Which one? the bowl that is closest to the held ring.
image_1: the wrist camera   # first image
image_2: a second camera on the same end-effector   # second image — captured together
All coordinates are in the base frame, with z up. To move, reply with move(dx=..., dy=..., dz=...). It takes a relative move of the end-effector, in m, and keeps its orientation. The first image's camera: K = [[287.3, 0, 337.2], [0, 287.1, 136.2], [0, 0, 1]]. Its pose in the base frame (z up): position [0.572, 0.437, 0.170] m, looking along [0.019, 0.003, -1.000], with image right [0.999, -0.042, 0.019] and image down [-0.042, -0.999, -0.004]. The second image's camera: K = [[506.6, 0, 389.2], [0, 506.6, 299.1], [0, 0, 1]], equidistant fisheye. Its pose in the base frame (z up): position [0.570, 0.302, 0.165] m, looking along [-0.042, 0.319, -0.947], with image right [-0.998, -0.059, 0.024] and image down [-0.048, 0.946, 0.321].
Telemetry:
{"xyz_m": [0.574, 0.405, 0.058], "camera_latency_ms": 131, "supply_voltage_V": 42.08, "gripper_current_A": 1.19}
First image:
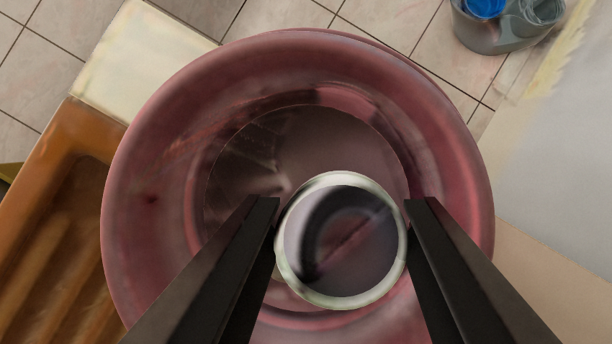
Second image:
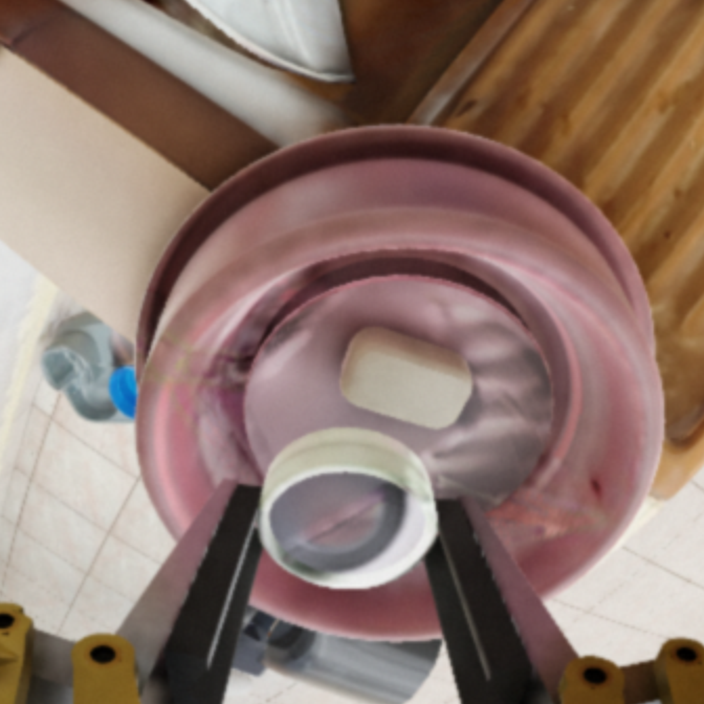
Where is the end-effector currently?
[0.574, 0.405, 0.058]
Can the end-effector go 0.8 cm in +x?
move(dx=0.008, dy=0.000, dz=0.000)
